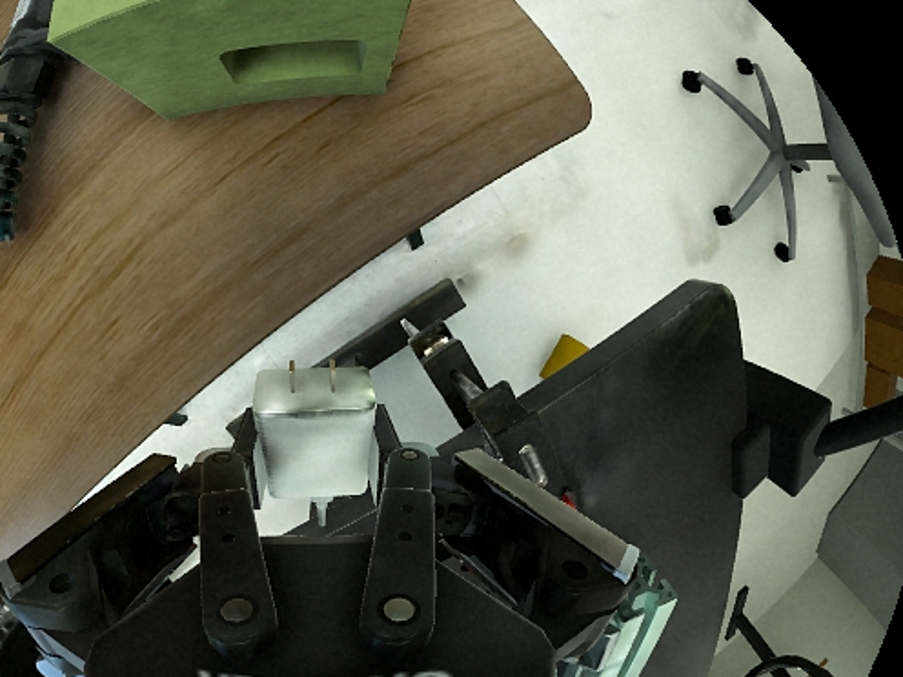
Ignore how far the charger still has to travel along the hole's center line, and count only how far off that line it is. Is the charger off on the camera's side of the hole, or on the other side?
the camera's side
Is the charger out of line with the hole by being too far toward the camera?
Yes
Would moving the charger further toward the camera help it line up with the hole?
No
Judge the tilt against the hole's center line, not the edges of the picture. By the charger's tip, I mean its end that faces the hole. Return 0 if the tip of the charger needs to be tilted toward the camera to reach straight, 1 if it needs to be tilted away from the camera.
1
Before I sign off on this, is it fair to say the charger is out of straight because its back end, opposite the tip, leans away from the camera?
Yes
